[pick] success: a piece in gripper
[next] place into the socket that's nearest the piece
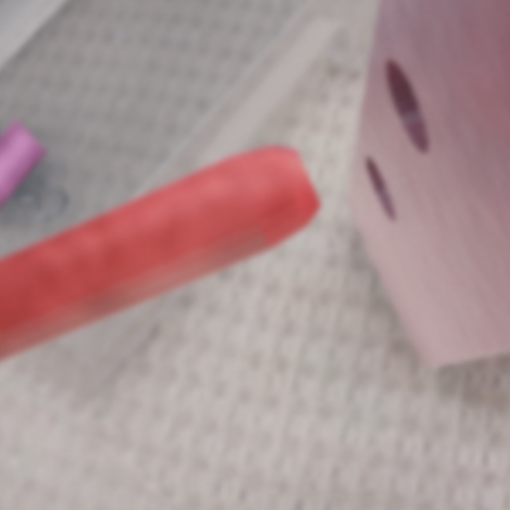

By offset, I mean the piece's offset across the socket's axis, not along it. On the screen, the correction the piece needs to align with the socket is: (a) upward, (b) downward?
(a) upward
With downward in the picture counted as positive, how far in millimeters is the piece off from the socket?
+4.7 mm
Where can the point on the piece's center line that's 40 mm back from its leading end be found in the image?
(67, 277)
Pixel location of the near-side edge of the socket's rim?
(417, 100)
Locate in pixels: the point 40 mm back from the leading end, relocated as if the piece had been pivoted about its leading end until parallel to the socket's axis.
(60, 275)
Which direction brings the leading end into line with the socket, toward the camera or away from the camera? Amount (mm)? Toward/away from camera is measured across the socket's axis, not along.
Hard to tell from this view: somewhere between 0.0 mm and 10.0 mm away. I'd look again from closer, or from another side.
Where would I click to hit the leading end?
(309, 177)
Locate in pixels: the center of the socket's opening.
(406, 106)
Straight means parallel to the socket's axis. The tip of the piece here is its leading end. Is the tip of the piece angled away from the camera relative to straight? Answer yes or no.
no
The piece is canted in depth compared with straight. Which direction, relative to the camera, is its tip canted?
Toward the camera
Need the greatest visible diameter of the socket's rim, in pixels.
101 px
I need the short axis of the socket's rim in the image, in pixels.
23 px
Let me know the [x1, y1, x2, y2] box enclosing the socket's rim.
[385, 58, 428, 152]
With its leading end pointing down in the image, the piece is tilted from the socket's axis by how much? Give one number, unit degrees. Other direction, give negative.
-1
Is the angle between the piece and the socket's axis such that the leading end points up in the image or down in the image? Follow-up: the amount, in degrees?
up, 1°
